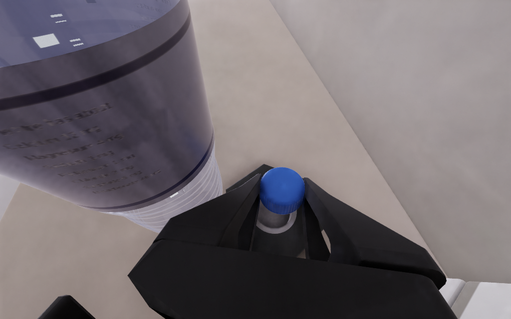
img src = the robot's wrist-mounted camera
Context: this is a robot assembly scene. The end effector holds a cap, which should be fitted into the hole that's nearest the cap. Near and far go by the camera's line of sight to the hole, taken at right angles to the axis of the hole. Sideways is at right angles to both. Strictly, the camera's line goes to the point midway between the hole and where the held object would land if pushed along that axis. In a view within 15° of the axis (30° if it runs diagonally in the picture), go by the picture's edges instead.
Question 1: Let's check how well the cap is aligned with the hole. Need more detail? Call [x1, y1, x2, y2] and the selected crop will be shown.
[250, 180, 350, 280]
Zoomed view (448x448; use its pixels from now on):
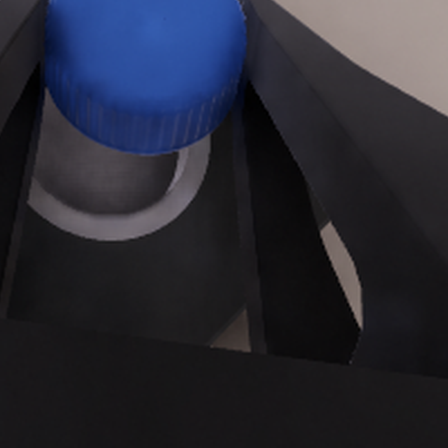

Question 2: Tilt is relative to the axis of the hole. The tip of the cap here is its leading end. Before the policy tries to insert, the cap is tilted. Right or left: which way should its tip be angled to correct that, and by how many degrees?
Left, 10.0 degrees

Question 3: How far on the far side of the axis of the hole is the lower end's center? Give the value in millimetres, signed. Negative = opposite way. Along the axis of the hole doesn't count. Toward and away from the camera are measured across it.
4.1

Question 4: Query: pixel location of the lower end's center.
[139, 62]

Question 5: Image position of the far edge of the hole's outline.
[141, 56]

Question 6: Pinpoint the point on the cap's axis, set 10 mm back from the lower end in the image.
[143, 29]

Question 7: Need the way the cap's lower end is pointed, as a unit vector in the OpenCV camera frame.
[0.05, 0.63, 0.77]

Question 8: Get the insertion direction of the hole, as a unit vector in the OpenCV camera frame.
[-0.07, 0.52, 0.85]

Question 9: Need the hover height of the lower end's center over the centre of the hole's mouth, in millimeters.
22.0

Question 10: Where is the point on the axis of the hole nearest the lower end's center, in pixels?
[126, 84]

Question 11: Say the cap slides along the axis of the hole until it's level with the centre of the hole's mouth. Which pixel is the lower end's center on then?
[115, 107]
